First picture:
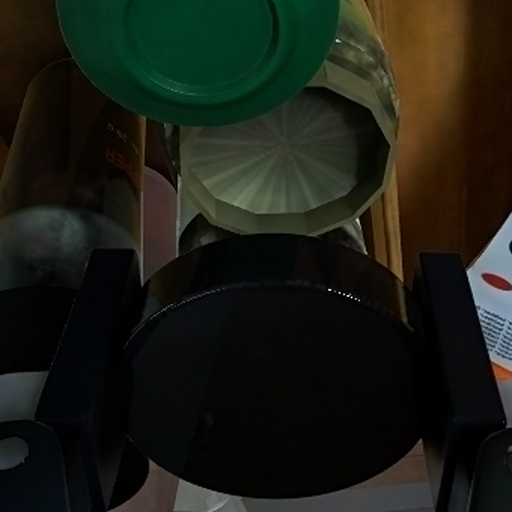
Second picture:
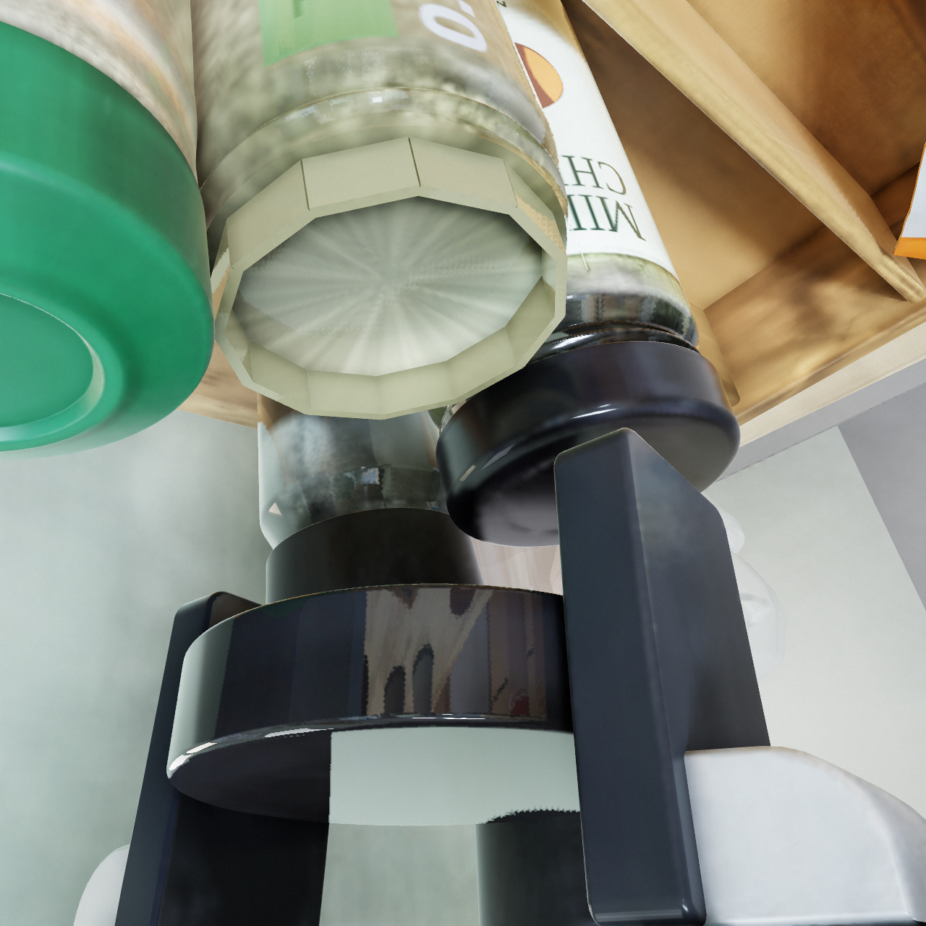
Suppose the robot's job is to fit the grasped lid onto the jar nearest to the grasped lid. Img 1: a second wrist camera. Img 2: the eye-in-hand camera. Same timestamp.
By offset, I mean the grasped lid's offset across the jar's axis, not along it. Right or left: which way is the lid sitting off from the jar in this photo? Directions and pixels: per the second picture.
left
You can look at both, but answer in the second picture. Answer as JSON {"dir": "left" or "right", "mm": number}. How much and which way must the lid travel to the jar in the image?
{"dir": "right", "mm": 3.6}
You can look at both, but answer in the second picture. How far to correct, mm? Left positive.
-3.6 mm
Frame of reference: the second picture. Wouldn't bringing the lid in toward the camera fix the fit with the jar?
Yes
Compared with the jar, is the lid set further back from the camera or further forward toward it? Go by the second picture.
Further back
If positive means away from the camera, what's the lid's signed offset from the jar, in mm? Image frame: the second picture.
+5.3 mm
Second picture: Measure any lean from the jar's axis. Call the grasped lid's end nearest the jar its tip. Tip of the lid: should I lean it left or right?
Left.
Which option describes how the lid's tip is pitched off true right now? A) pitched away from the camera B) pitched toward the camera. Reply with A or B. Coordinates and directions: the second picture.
A
